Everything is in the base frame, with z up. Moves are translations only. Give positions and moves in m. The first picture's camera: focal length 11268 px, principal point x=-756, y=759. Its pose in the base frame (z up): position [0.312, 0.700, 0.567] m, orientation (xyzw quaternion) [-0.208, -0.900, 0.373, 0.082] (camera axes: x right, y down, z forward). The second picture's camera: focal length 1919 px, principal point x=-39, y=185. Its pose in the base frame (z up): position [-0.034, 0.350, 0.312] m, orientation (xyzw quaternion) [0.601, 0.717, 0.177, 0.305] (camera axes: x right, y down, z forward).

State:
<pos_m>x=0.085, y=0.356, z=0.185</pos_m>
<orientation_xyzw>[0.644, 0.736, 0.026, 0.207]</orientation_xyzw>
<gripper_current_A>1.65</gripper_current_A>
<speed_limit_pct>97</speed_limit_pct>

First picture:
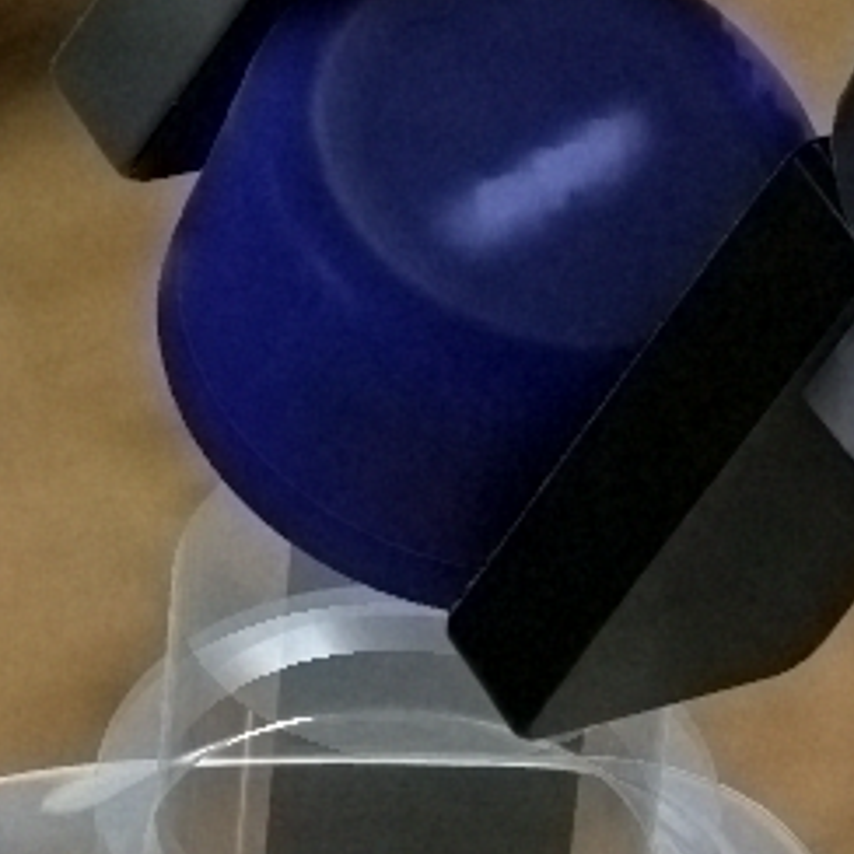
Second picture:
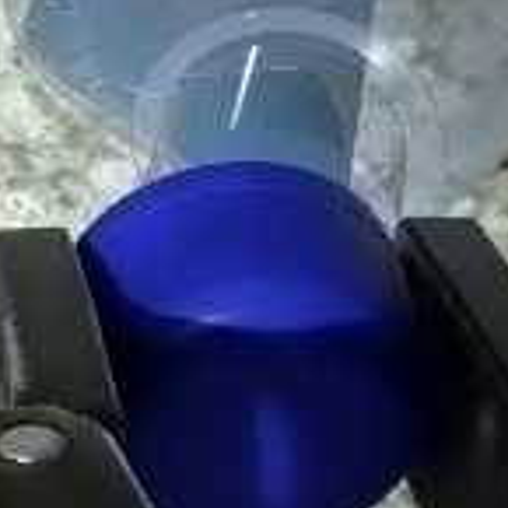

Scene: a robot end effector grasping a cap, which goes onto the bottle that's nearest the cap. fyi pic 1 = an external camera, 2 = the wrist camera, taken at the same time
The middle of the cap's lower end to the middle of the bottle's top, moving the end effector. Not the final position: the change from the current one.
x=0.002, y=0.003, z=-0.012

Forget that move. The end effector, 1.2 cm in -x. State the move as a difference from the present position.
x=-0.012, y=0.000, z=0.000

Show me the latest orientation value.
[0.644, 0.736, 0.026, 0.207]
